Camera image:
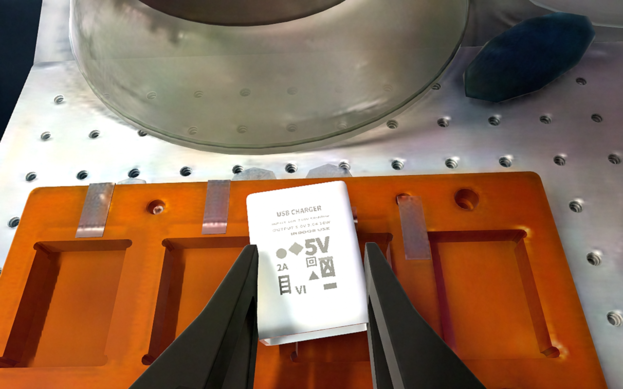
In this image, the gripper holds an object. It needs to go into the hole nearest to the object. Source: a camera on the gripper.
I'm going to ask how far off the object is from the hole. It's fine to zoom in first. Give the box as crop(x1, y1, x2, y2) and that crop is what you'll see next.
crop(130, 29, 490, 389)
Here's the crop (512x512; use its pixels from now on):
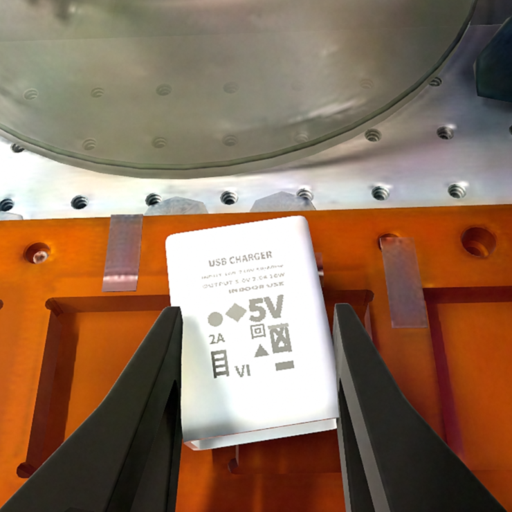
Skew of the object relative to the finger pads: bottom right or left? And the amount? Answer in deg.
0 degrees
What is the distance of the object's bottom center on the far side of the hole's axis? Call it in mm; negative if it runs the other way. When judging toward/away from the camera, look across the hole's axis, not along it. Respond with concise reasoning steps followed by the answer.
Bottom at (253, 343), hole at (305, 375)
Gap along the axis ≈ 8.0 mm
Pushed straight in, it lands at (254, 355)
Its miss has a component of 21.2 px farther from the camera
Scale that way ≈ 3.79 px/mm
Offset = 21.2 / 3.79 = 5.6 mm
Answer: 5.6
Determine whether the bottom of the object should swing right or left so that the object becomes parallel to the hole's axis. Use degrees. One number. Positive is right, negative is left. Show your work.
Bottom at (253, 343)
20 mm back along its center line: (250, 323)
If it were straight, that would be at (249, 309)
The difference has a component of 0.4 px right
At about 4.58 px/mm, that's 0.4 / 4.58 = 0.1 mm
Its upper end leans asin(0.1 / 20) = 0° that way
Answer: 0
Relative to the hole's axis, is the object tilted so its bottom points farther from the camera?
yes
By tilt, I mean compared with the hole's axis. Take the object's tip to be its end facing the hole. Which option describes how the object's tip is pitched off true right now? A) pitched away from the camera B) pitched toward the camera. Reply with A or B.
A
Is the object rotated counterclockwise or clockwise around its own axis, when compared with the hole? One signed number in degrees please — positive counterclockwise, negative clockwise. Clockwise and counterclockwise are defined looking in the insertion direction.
8
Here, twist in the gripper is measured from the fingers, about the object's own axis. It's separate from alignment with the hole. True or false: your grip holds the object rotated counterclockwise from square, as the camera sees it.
True
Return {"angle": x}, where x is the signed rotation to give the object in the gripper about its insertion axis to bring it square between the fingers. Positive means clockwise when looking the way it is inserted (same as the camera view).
{"angle": 8}
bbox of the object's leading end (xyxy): [177, 247, 337, 450]
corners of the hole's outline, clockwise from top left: (230, 292), (373, 288), (393, 472), (227, 475)
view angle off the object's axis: 13 degrees
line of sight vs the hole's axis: 19 degrees
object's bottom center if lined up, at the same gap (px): (306, 364)
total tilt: 9 degrees
